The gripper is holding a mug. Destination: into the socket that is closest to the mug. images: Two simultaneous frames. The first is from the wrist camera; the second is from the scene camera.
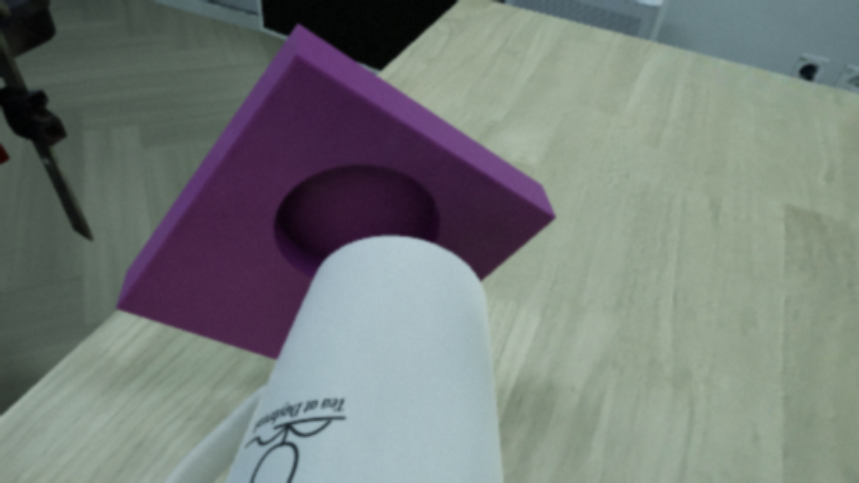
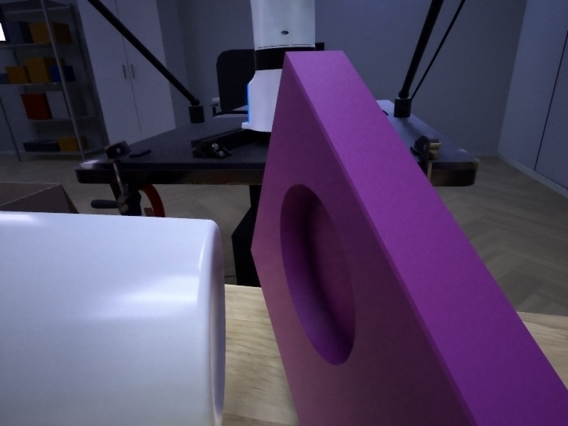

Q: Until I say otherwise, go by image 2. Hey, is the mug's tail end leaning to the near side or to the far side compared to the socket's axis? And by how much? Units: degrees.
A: 9 degrees to the far side

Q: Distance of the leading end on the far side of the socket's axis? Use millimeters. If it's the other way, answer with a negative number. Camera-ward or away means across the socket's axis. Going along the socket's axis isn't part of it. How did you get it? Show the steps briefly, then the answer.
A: Image 2: leading end at [221, 321], socket at [309, 271]
Image 1: leading end at [400, 298], socket at [358, 231]
Let g be the gap along the axis, d the offset away from image 2's camera, and s the offset downward in image 2
s ≈ 10.0 mm
In image 2 it looks 32.5 mm out along the axis: 0.94 g + 0.33 d - 0.01 s = 32.5
In image 1 it looks 14.5 mm across the axis (right is positive): -0.84 d + 0.54 s = 14.5
Solving: g = 38.5 mm, d = -10.8 mm
=> -10.8

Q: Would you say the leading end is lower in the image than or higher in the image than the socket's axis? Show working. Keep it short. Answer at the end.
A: Leading end at [221, 321], socket at [309, 271]
Gap along the axis ≈ 38.4 mm
Pushed straight in, it lands at [324, 295]
Its miss has a component of 26.4 px toward the bottom of the picture
Scale that way ≈ 2.65 px/mm
Offset = 26.4 / 2.65 = 10.0 mm
=> Lower

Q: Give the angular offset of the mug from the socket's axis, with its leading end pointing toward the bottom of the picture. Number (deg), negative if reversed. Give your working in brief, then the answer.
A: Leading end at [221, 321]
50 mm back along its center line: [63, 331]
If it were straight, that would be at [50, 365]
The difference has a component of 30.4 px toward the top of the picture
At about 3.4 px/mm, that's 30.4 / 3.4 = 8.9 mm
Its tail end leans asin(8.9 / 50) = 10° that way, so its leading end points toward the bottom of the picture
=> 10
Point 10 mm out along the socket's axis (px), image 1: [359, 247]
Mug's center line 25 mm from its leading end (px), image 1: [392, 347]
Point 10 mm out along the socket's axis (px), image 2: [285, 277]
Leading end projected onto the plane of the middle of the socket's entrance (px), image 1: [391, 232]
